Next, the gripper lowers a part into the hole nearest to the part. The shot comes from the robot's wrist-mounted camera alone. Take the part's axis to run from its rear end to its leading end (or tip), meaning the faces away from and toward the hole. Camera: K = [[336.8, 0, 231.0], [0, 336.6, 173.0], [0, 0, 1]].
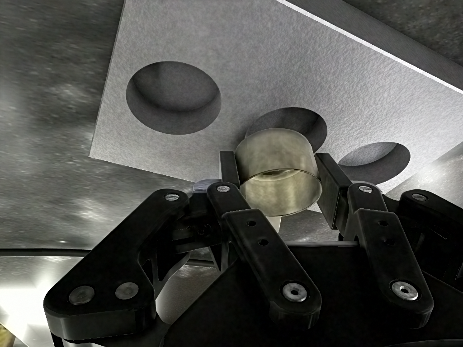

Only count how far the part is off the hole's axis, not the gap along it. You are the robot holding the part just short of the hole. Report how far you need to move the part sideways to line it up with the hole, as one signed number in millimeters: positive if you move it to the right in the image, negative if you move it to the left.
+8.1 mm

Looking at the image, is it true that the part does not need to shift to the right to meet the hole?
No

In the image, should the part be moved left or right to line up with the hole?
Right

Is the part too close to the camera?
No.
